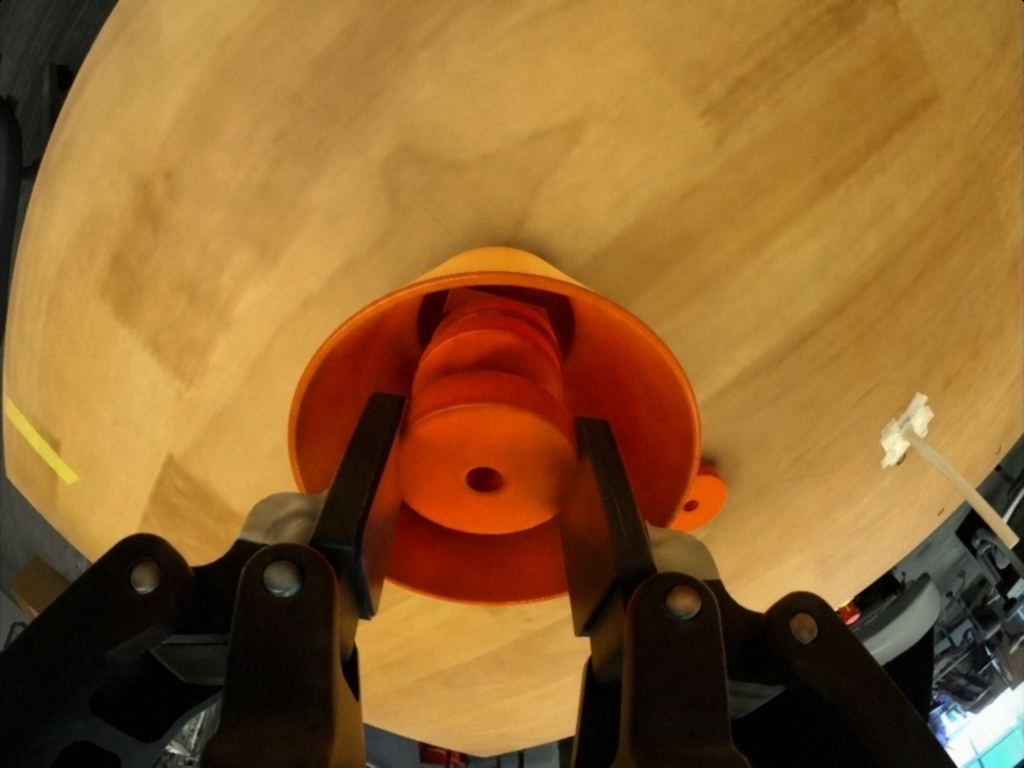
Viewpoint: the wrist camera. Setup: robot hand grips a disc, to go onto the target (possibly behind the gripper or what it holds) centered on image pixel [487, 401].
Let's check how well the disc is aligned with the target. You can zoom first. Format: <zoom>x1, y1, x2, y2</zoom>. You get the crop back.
<zoom>340, 220, 690, 570</zoom>
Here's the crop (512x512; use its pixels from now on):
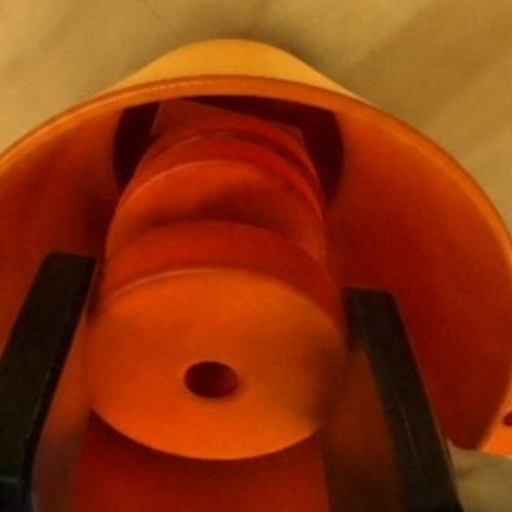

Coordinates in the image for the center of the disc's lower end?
[213, 327]

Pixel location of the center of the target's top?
[216, 265]

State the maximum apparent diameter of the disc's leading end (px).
260

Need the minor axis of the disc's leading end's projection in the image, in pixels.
192

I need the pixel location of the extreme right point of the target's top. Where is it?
[329, 269]

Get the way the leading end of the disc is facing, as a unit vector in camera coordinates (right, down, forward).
[0.00, -0.59, 0.81]

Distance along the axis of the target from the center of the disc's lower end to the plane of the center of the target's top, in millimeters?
17.4 mm

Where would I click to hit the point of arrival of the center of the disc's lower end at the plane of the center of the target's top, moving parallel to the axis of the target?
[216, 264]

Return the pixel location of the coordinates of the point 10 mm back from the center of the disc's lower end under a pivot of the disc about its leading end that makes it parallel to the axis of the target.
[212, 372]

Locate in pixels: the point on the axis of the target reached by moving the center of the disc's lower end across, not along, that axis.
[213, 327]

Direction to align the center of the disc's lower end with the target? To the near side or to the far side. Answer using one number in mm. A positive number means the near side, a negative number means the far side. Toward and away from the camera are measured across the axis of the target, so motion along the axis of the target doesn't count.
-0.1

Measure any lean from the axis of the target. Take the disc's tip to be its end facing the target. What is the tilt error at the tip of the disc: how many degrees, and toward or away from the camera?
8° toward the camera
